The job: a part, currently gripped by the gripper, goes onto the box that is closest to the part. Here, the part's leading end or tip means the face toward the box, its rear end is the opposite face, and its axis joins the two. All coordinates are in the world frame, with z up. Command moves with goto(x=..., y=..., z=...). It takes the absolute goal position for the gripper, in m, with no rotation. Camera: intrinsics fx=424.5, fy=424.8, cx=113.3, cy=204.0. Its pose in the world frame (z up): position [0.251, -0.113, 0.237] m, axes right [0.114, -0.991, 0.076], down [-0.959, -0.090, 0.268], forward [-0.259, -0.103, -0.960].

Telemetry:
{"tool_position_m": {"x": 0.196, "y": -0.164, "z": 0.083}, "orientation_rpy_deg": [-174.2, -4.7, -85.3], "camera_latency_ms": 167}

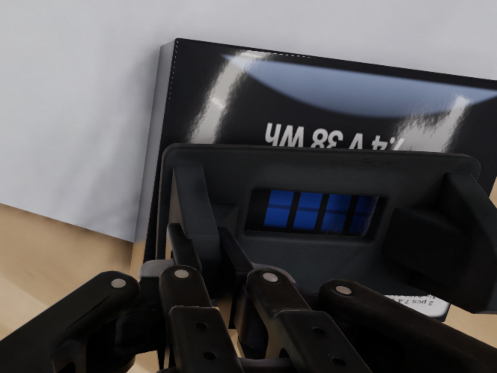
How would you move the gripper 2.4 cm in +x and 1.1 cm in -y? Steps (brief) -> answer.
Now at {"x": 0.196, "y": -0.164, "z": 0.083}
Move by {"x": 0.024, "y": -0.011, "z": 0.000}
x: 0.196 + 0.024 = 0.220
y: -0.164 - 0.011 = -0.175
z: 0.083 + 0.000 = 0.083
Final answer: goto(x=0.220, y=-0.175, z=0.083)
